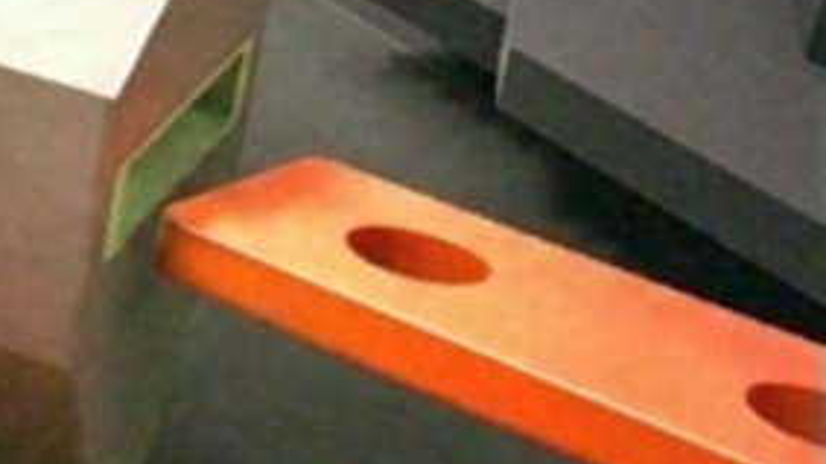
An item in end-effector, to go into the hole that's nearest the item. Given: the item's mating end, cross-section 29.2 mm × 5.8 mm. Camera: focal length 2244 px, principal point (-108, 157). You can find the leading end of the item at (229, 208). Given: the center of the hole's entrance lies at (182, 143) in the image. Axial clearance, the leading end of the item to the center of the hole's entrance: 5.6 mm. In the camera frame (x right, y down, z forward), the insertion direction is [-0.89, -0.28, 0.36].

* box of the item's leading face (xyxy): [140, 152, 311, 269]
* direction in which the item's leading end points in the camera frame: [-0.76, -0.33, 0.56]
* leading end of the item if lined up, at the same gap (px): (240, 160)
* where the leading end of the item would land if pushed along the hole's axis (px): (172, 190)
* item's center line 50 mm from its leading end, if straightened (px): (793, 382)
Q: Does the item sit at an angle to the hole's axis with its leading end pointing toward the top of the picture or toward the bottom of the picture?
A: up
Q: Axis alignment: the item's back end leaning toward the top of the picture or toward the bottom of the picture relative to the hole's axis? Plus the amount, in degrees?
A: down, 4°
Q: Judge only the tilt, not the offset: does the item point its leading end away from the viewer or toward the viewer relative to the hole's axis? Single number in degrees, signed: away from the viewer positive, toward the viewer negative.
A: 13
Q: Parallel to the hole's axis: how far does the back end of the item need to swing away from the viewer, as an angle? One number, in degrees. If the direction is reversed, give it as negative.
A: 13
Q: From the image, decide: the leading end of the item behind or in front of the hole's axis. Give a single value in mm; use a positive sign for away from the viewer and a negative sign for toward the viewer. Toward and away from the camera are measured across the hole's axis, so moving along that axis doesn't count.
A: 2
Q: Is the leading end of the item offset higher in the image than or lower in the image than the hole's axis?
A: lower
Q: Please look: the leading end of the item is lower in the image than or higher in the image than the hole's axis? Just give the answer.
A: lower
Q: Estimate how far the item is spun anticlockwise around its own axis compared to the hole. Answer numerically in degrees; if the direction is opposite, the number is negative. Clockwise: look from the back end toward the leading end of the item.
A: -7
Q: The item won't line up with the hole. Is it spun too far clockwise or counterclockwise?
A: It's spun 7° too far clockwise.
